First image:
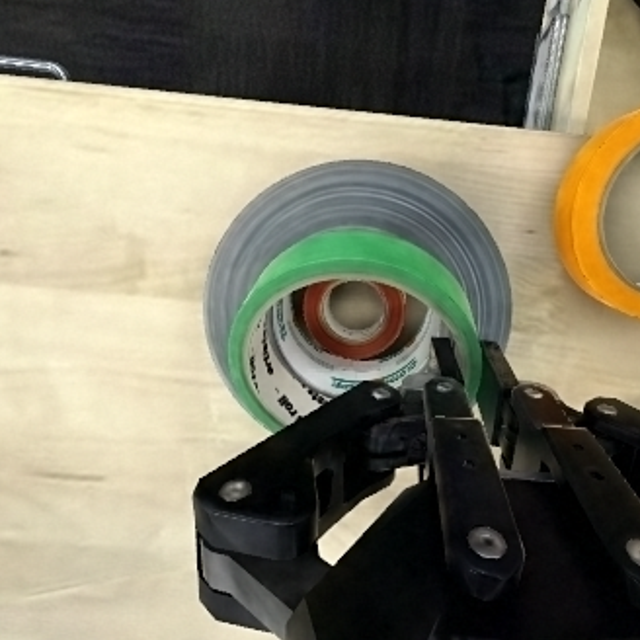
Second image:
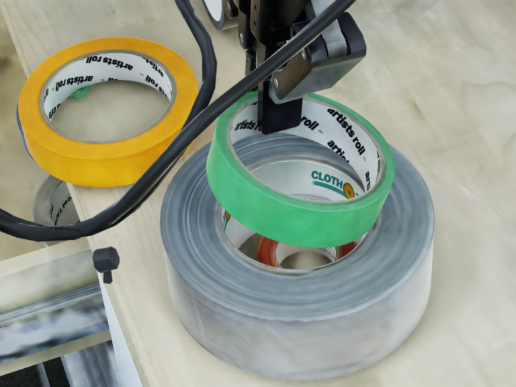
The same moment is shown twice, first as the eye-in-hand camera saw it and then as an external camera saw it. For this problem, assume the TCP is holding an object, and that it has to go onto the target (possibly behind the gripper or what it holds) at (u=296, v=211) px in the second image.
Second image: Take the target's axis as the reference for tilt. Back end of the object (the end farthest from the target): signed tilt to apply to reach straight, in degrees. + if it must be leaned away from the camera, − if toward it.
-5.5°
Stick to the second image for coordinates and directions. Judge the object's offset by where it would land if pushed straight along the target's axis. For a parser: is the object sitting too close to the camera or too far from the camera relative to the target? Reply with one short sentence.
It is too far from the camera.
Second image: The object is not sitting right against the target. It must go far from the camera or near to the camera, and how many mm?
Near to the camera, by 1.7 mm.
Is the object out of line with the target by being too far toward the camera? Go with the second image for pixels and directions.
No
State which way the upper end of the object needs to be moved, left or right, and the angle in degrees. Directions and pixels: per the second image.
Left, 16.2 degrees
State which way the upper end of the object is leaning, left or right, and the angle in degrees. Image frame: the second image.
Right, 16.2 degrees
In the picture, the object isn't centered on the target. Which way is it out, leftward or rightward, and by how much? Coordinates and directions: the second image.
Leftward, 1.1 mm
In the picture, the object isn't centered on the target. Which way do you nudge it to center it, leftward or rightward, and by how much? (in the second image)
Rightward, 1.1 mm
